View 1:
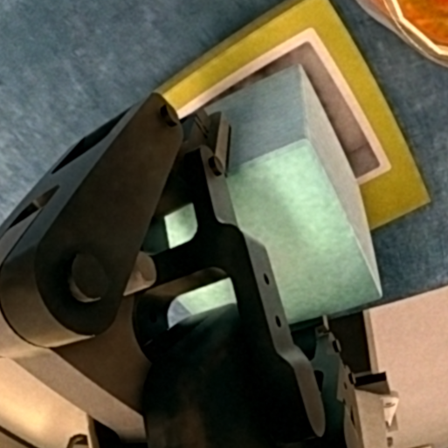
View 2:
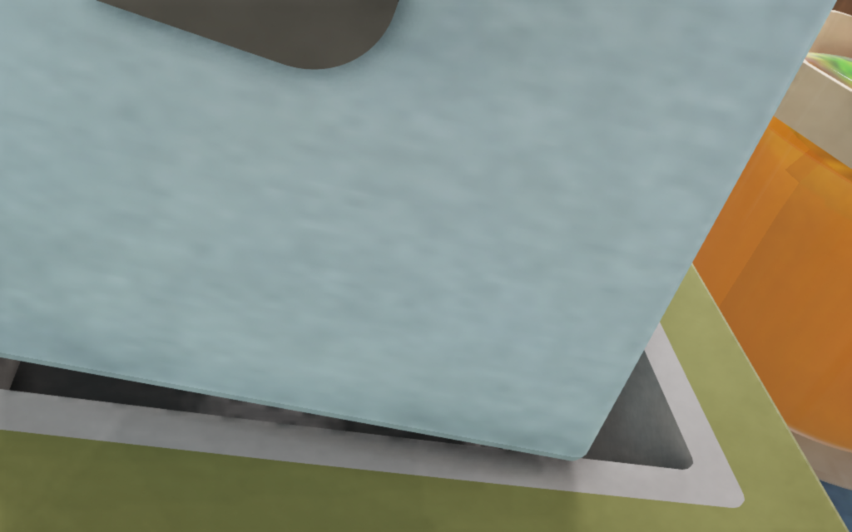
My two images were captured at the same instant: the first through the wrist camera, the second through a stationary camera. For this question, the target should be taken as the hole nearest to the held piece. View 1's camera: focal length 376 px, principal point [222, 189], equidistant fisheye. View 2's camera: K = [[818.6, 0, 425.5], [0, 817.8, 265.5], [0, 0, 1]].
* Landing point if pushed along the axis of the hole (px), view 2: [263, 204]
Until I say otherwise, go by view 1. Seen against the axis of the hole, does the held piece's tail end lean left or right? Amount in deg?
0.7° left
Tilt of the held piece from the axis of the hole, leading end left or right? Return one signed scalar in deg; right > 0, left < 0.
0.7
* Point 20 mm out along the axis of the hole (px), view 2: [382, 72]
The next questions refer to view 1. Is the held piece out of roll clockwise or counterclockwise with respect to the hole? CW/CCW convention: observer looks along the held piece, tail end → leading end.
Clockwise
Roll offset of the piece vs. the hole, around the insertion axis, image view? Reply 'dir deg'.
cw 5.4
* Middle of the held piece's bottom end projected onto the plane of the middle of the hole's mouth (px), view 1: [263, 156]
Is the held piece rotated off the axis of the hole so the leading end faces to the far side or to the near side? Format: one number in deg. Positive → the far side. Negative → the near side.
-0.4
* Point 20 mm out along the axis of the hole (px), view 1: [281, 166]
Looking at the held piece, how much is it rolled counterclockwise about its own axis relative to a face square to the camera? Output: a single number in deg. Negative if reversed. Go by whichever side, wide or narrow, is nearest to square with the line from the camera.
31.7
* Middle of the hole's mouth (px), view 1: [280, 144]
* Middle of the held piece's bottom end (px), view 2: [265, 193]
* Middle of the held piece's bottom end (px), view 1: [263, 158]
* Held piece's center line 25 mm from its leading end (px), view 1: [260, 188]
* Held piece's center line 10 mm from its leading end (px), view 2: [278, 122]
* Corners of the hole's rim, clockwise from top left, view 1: [172, 124], [307, 38], [381, 166], [257, 226]
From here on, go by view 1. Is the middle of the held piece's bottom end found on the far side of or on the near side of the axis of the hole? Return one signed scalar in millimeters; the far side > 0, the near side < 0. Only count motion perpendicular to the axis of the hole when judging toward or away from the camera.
6.5
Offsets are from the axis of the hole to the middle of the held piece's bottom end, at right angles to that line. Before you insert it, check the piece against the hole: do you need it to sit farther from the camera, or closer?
Closer
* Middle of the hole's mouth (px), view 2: [344, 214]
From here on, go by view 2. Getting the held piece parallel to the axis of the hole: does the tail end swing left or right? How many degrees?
0.8° right
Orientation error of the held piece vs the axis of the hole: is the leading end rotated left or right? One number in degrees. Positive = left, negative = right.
-0.8
